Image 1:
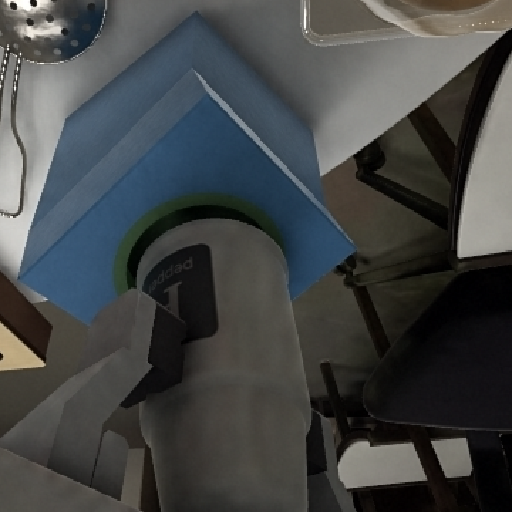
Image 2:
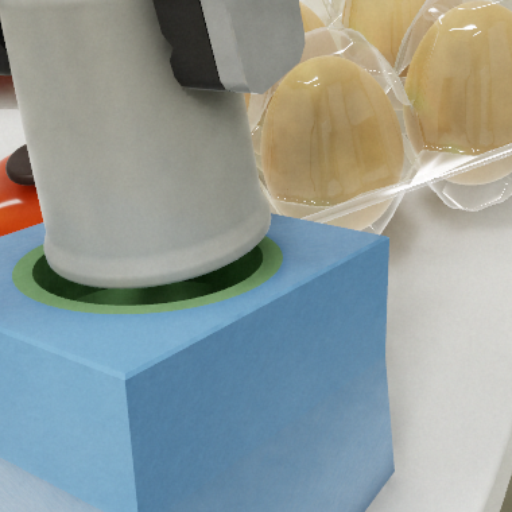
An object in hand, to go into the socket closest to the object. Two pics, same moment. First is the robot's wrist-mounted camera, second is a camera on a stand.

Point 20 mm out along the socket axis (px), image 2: (140, 163)
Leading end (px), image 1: (211, 278)
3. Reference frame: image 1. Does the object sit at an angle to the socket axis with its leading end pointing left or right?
Right
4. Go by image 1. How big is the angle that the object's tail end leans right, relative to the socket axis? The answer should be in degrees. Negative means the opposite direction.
-8
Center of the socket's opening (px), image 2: (148, 260)
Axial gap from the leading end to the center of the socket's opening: 5.1 mm
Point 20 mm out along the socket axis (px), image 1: (212, 311)
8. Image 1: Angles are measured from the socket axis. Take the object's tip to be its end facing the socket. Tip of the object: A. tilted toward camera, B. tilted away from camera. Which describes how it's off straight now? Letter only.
A
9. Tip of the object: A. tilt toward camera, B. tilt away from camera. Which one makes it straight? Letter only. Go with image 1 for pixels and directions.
B
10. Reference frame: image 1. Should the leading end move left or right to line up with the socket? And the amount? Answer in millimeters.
Left, 2.6 mm
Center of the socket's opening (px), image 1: (200, 271)
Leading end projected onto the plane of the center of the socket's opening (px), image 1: (209, 269)
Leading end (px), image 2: (158, 234)
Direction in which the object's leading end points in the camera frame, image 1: [-0.02, -0.59, 0.81]
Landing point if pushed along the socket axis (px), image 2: (160, 258)
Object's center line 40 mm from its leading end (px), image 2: (118, 33)
